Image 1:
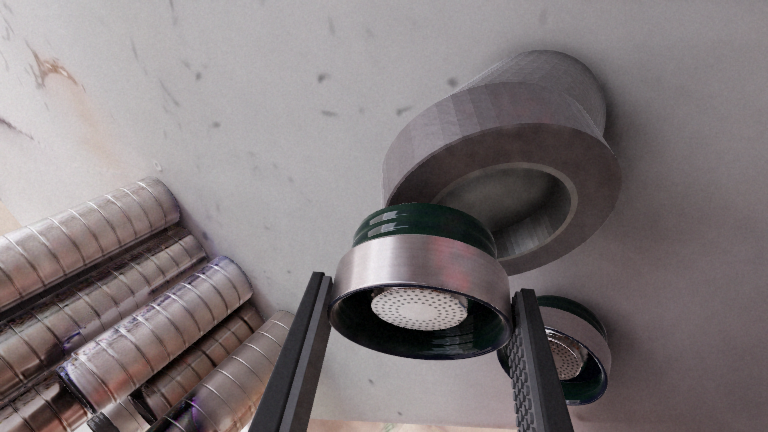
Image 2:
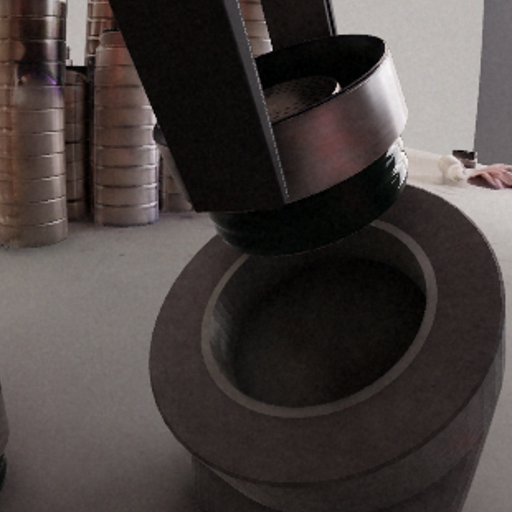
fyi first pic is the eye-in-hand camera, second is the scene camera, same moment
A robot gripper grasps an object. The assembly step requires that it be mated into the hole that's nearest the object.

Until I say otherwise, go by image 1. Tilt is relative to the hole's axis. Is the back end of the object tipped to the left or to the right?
left
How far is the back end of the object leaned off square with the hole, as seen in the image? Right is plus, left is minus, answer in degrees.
-10°
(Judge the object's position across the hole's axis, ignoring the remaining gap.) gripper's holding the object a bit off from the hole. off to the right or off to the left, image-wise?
to the left
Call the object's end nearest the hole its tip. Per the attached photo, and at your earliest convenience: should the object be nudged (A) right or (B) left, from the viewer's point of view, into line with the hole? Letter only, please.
A
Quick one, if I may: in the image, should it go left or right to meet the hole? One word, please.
right
